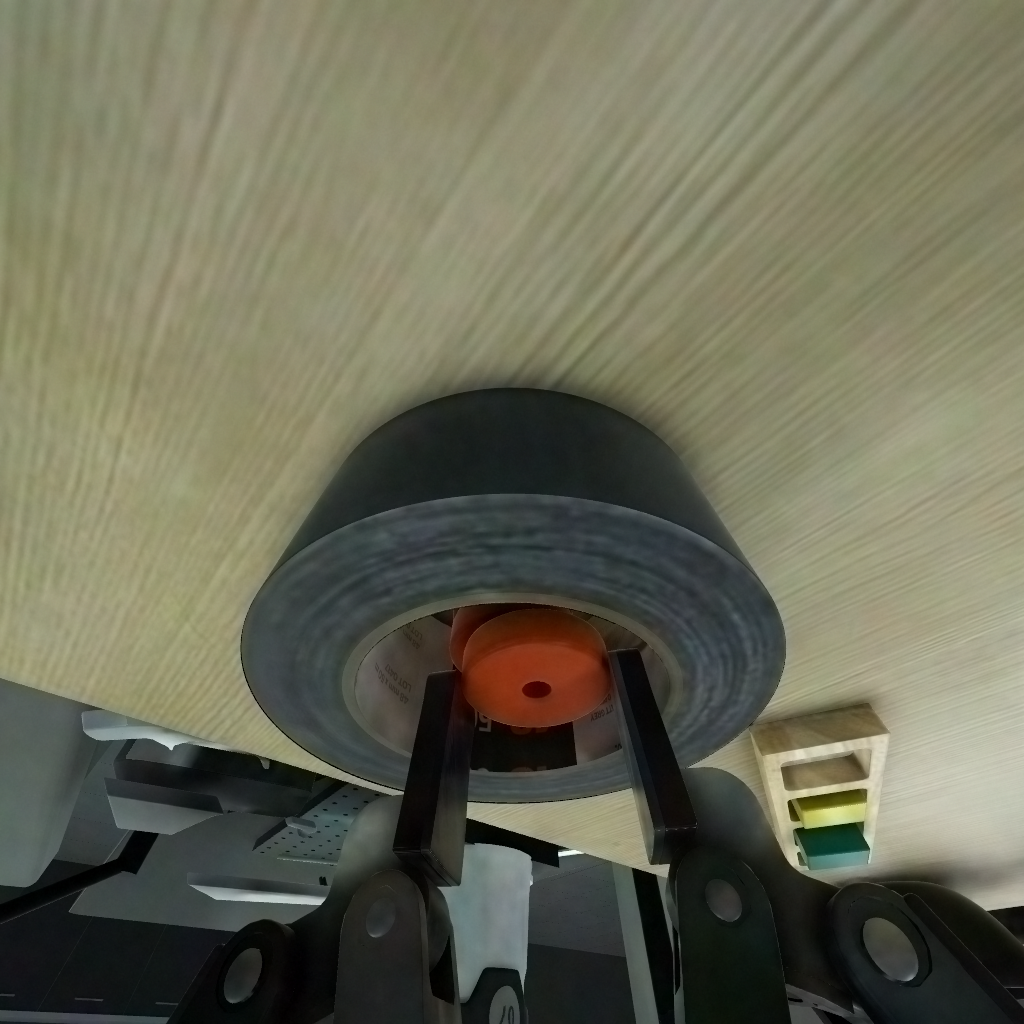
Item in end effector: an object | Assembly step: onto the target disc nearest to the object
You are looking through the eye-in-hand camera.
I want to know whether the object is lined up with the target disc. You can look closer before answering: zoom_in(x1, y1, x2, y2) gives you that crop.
zoom_in(340, 470, 670, 800)
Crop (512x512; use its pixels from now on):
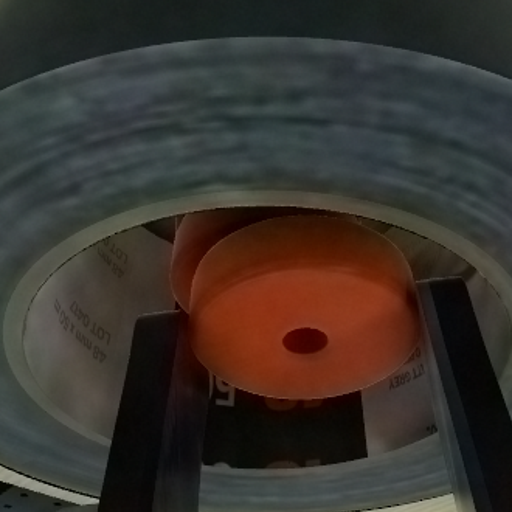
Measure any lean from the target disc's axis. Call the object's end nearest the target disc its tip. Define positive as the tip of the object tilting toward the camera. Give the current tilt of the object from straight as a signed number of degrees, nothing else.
-2
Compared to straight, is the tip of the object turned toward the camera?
No
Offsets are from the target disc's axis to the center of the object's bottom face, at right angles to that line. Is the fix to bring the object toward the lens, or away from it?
Away from the lens, 7.9 mm.
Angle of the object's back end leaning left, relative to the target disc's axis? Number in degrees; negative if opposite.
-1
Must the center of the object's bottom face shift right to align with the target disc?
no
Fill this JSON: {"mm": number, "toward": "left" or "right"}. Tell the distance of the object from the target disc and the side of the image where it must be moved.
{"mm": 5.6, "toward": "left"}
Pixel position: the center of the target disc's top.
(270, 289)
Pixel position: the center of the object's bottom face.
(301, 285)
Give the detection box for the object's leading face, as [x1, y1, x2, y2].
[193, 210, 410, 347]
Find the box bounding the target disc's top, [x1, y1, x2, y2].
[169, 224, 371, 343]
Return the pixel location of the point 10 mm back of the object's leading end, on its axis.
(305, 339)
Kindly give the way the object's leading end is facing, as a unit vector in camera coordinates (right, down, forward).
[-0.01, -0.57, 0.82]
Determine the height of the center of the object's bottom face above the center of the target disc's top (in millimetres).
4.6
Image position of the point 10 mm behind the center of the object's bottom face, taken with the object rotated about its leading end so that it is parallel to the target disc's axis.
(304, 340)
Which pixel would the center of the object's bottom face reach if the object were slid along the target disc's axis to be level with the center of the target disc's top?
(300, 262)
